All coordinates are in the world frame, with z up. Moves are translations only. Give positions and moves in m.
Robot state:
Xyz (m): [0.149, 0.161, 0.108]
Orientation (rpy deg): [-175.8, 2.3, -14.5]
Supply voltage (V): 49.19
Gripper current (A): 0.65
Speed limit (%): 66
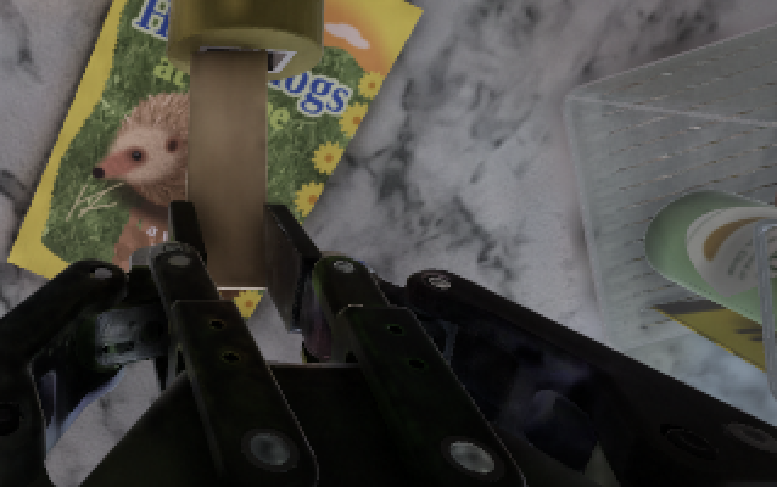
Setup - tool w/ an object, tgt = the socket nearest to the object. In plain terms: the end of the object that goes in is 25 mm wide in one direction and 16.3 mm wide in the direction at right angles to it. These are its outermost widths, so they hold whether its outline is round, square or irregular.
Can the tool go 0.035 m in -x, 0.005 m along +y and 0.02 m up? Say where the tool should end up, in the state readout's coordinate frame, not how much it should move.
[0.114, 0.166, 0.128]
